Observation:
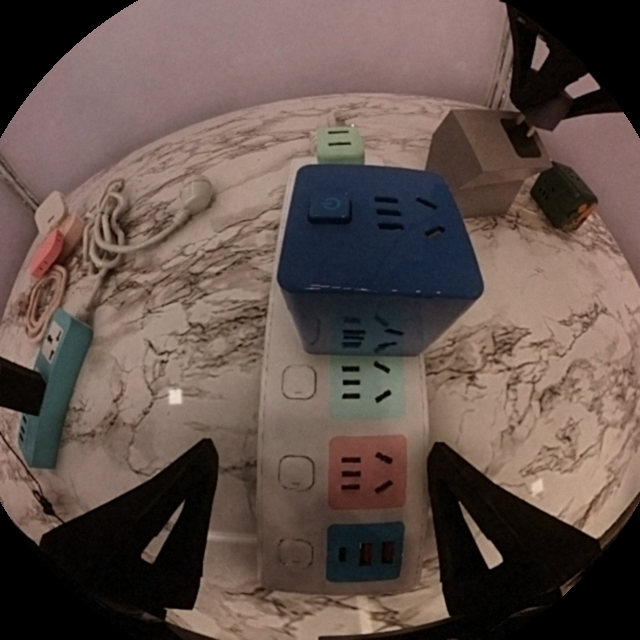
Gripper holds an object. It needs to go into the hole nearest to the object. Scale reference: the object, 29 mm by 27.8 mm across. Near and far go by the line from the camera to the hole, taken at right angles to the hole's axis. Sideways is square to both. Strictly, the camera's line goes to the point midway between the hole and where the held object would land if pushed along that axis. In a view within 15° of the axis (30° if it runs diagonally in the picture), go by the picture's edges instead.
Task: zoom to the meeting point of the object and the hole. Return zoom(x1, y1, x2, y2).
zoom(460, 60, 560, 160)
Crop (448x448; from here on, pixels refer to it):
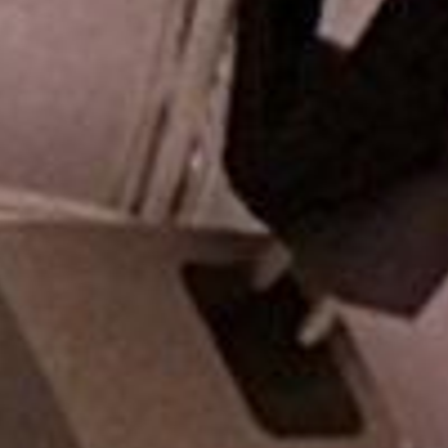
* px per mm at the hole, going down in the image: 6.1
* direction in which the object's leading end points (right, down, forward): [0.04, 0.16, 0.99]
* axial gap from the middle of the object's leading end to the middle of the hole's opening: 4.9 mm
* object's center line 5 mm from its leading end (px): (292, 293)
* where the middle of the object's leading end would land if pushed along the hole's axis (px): (262, 324)
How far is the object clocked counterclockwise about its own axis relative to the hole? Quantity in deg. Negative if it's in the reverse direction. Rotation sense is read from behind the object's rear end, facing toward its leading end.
-1
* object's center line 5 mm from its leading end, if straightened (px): (296, 300)
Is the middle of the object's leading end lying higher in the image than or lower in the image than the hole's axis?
higher
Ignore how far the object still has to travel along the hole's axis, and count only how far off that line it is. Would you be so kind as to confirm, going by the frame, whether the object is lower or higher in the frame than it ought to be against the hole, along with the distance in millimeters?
Higher, 4.5 mm
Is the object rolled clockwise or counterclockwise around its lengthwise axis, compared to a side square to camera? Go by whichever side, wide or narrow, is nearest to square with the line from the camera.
clockwise
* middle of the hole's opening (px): (277, 348)
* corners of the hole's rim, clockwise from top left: (169, 260), (288, 268), (372, 437), (261, 439)
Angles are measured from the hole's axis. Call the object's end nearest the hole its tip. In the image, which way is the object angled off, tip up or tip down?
Tip down
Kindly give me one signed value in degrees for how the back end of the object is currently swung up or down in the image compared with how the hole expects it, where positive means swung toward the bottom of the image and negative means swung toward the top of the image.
-14°
